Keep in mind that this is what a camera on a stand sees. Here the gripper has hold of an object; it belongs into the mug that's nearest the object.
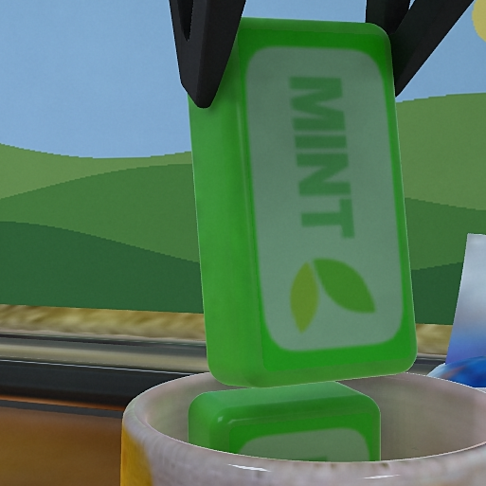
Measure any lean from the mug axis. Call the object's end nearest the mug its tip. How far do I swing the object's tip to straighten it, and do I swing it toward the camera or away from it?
9°, away from the camera
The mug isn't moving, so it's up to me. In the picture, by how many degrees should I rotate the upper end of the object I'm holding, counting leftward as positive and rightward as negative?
-4°
